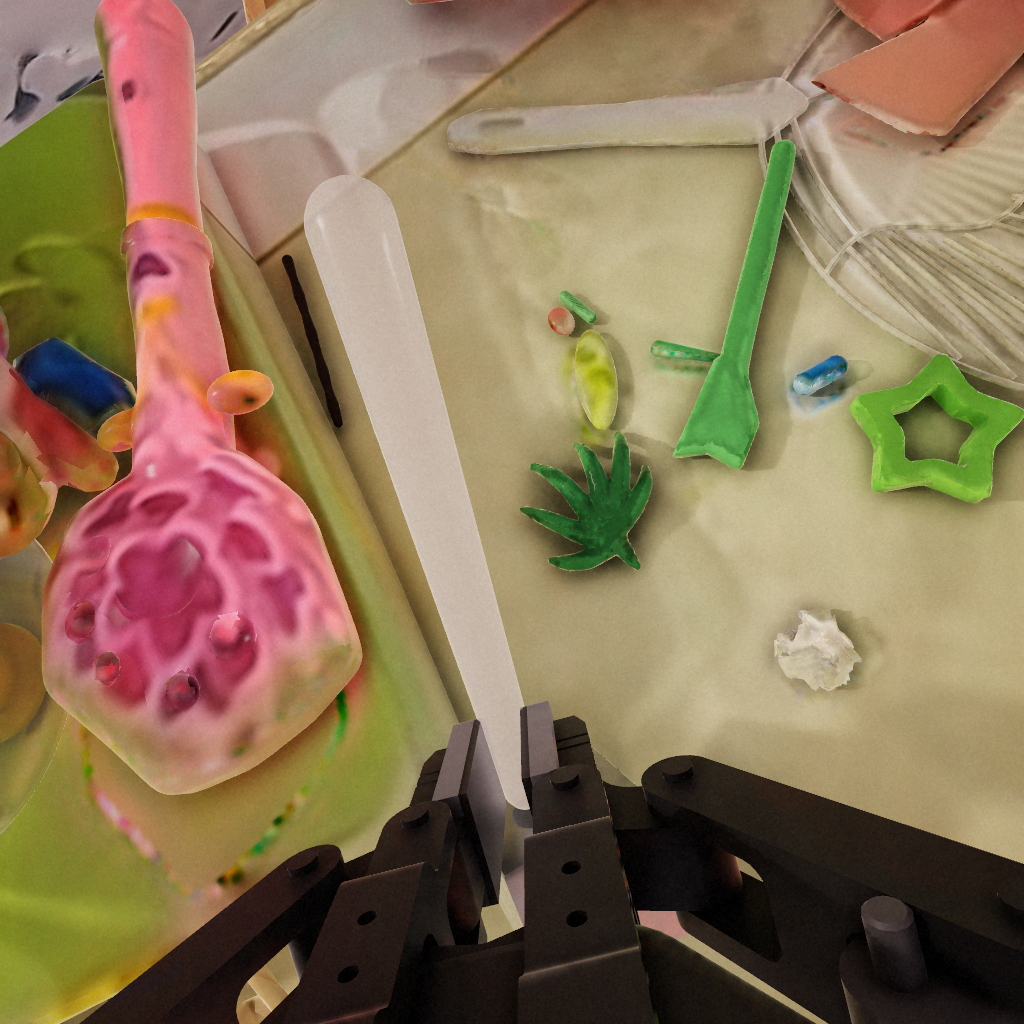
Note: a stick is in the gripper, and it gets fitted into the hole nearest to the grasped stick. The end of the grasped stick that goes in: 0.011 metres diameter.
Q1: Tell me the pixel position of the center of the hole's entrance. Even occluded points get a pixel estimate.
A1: [539, 807]
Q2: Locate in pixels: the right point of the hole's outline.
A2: [565, 796]
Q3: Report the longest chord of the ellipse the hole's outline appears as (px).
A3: 57 px
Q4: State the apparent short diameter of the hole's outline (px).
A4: 35 px
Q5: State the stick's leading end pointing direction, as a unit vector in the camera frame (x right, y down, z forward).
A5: [0.28, 0.95, 0.15]
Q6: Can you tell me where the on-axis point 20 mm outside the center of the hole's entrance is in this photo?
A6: [511, 735]
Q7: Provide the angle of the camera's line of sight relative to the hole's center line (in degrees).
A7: 56°
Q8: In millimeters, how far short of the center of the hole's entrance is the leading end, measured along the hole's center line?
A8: 2.0 mm
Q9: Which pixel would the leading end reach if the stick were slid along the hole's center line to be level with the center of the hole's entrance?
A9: [532, 811]
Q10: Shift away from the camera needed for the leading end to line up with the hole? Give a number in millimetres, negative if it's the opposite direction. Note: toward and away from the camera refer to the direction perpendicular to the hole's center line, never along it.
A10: 0.5
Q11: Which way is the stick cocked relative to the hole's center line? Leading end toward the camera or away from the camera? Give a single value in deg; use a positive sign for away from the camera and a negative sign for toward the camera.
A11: -2
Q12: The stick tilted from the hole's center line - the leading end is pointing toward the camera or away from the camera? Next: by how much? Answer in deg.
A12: toward, 2°
